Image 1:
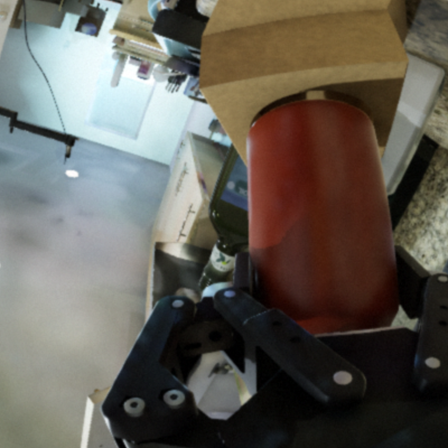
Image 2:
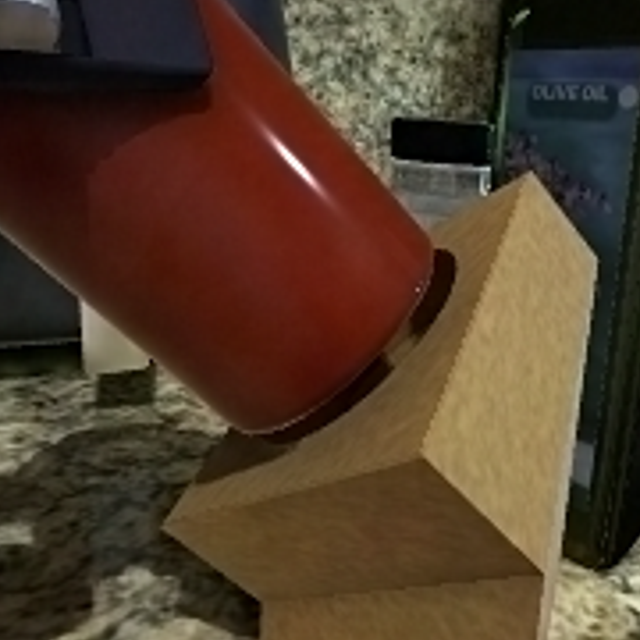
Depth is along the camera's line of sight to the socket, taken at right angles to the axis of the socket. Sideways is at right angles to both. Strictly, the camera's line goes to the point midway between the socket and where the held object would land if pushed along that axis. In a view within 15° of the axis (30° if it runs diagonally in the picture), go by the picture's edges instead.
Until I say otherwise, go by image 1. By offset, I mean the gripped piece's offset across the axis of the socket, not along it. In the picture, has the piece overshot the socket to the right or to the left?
It has overshot to the left.
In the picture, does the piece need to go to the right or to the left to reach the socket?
It needs to go to the right.
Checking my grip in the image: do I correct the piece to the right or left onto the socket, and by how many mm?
Right, 2 mm
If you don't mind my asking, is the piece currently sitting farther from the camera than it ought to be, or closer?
closer
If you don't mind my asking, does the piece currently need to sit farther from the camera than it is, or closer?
farther
